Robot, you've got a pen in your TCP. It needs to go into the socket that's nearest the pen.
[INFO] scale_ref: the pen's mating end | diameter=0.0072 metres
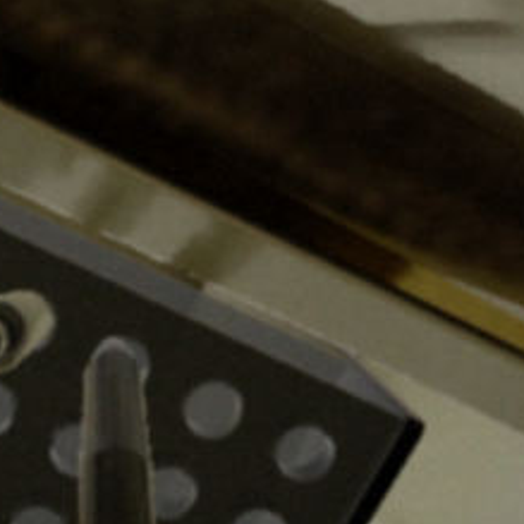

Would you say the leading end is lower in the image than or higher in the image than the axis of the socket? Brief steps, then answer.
Leading end at (112, 345), socket at (119, 367)
Gap along the axis ≈ 8.3 mm
Pushed straight in, it lands at (111, 337)
Its miss has a component of 30.1 px up in the image
Scale that way ≈ 5.05 px/mm
Offset = 30.1 / 5.05 = 6.0 mm
Answer: higher
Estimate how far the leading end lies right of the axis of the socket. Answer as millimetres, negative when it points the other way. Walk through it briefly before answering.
Leading end at (112, 345), socket at (119, 367)
Gap along the axis ≈ 8.3 mm
Pushed straight in, it lands at (111, 337)
Its miss has a component of 9.3 px left
Scale that way ≈ 5.1 px/mm
Offset = 9.3 / 5.1 = 1.8 mm
Answer: -1.8
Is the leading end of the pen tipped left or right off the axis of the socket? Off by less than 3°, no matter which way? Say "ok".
ok
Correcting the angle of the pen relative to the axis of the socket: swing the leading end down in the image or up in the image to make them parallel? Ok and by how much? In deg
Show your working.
Leading end at (112, 345)
50 mm back along its center line: (115, 464)
If it were straight, that would be at (119, 404)
The difference has a component of 60.7 px down in the image
At about 6.45 px/mm, that's 60.7 / 6.45 = 9.4 mm
Its rear end leans asin(9.4 / 50) = 11° that way, so its leading end points up in the image
Answer: down, 11°
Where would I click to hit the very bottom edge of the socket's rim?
(119, 394)
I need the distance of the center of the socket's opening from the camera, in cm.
23.4 cm
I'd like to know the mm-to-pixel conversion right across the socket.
5.1
